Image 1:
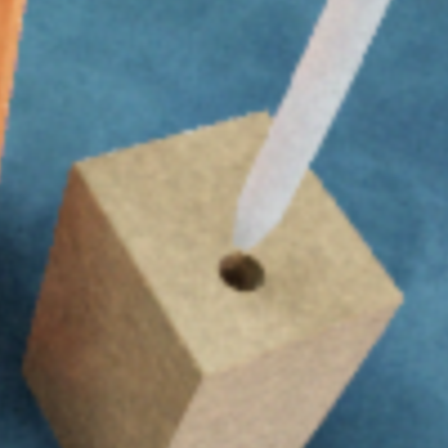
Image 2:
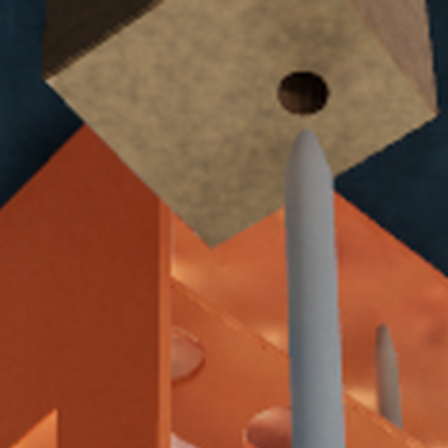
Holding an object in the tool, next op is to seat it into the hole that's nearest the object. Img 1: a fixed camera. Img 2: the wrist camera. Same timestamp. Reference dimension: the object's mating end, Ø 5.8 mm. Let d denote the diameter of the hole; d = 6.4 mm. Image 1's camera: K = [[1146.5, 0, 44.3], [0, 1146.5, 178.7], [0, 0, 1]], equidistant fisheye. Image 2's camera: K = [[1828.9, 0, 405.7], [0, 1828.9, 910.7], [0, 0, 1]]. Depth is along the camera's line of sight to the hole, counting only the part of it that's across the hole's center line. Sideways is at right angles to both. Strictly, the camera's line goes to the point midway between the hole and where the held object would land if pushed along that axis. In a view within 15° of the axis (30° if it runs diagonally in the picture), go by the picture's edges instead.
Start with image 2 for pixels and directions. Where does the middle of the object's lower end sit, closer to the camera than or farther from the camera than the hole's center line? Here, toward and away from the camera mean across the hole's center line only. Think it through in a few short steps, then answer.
Image 2: leading end at [306, 138], hole at [303, 93]
Image 1: leading end at [243, 241], hole at [241, 272]
Let g be the gap along the axis, d the offset away from image 2's camera, and s the offset to the right in image 2
s ≈ 0.1 mm
In image 2 it looks 5.0 mm out along the axis: 0.62 g + 0.79 d = 5.0
In image 1 it looks 3.5 mm out along the axis: 0.64 g - 0.25 d - 0.72 s = 3.5
Solving: g = 6.2 mm, d = 1.5 mm
Answer: Farther
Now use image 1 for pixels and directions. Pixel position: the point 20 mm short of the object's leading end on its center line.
[296, 132]
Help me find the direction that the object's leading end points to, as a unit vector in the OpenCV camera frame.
[-0.17, 0.65, 0.74]
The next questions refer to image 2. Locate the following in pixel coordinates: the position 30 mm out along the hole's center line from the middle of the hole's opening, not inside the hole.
[314, 270]
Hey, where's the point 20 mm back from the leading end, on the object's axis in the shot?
[310, 252]
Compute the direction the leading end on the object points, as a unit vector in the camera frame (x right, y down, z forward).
[-0.05, -0.87, 0.49]
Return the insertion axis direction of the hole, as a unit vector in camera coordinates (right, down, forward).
[-0.07, -0.88, 0.47]
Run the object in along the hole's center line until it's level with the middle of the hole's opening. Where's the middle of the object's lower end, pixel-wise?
[304, 104]
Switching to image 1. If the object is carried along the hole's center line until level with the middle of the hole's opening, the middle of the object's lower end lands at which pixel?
[230, 270]
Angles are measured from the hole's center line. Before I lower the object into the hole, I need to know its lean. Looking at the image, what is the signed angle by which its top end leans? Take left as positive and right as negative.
-2°
